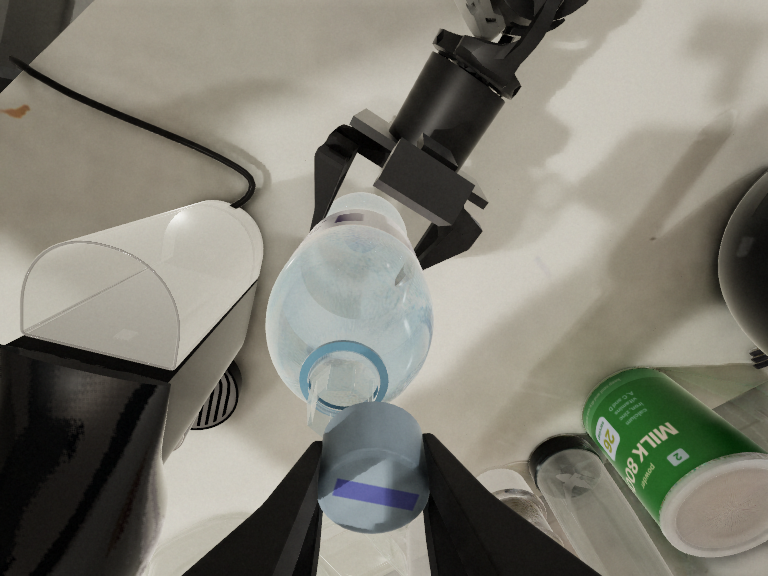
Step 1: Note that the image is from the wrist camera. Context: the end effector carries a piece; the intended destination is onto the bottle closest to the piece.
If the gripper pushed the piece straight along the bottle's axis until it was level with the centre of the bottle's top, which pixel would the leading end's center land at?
(372, 408)
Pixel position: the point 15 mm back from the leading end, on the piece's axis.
(373, 488)
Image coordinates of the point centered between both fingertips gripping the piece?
(372, 455)
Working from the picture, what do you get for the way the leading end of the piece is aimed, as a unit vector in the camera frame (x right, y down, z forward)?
[-0.04, -0.35, 0.93]
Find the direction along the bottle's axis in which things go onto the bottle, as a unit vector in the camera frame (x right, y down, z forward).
[-0.03, -0.34, 0.94]
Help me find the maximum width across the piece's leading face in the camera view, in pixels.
101 px
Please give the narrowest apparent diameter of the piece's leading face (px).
79 px
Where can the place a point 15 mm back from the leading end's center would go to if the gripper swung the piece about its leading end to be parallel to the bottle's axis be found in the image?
(373, 487)
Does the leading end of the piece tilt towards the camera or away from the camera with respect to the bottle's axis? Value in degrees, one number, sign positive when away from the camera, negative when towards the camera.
-0.7
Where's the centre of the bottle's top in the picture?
(340, 415)
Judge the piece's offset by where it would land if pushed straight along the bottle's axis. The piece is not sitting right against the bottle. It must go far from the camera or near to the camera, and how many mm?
Far from the camera, by 3.0 mm.
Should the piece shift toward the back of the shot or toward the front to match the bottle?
Toward the back
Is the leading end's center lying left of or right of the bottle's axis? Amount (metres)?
Right, 0.0104 m
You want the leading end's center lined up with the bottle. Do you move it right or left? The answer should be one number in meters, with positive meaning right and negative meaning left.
-0.0104
